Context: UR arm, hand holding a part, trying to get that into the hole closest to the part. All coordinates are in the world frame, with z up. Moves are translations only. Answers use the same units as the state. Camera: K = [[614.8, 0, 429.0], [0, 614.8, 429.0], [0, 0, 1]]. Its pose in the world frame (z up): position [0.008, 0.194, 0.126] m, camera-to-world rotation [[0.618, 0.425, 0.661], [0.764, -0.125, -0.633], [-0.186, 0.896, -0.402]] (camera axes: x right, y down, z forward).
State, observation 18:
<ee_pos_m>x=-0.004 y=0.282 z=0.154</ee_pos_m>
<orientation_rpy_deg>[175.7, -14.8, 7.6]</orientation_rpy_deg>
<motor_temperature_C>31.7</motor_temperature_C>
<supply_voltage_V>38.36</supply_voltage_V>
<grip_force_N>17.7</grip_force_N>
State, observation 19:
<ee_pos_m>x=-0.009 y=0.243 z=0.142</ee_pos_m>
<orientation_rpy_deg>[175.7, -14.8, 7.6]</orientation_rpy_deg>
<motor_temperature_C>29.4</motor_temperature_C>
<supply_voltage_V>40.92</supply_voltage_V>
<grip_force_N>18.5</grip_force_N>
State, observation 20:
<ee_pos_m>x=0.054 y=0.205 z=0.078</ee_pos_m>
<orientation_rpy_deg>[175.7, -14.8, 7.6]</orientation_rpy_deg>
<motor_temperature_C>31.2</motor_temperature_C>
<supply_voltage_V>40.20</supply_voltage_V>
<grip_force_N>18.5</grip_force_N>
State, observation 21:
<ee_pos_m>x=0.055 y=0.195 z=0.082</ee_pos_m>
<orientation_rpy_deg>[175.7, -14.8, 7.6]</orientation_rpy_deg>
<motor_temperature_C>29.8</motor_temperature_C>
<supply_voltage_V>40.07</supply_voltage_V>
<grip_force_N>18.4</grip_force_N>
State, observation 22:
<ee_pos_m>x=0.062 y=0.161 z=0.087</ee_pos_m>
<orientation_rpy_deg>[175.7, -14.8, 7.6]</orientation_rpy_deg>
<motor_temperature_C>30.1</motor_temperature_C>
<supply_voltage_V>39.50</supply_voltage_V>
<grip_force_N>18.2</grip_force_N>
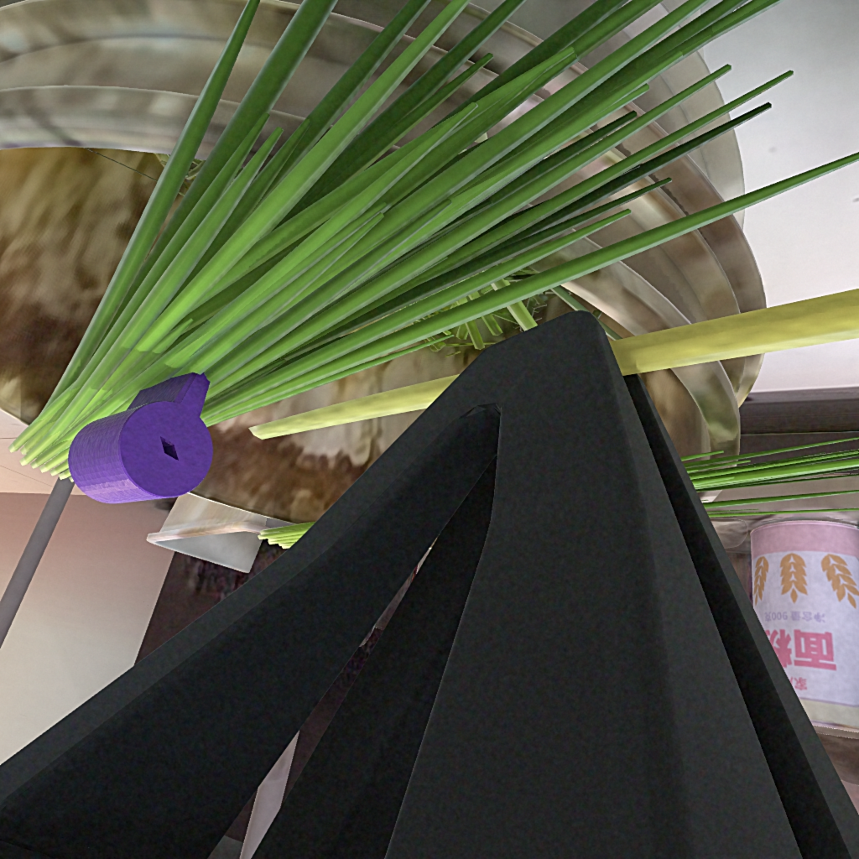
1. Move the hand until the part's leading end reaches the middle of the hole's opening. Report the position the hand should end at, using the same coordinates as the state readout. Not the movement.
x=0.059 y=0.129 z=0.088
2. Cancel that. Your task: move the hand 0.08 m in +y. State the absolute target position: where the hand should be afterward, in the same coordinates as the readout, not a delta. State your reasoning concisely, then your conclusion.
Now at x=0.062 y=0.161 z=0.087
Move by x=0.000 y=0.080 z=0.000
x: 0.062 + 0.000 = 0.062
y: 0.161 + 0.080 = 0.241
z: 0.087 + 0.000 = 0.087
So: x=0.062 y=0.241 z=0.087
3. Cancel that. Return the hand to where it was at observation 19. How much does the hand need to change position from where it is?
x=-0.071 y=0.082 z=0.055
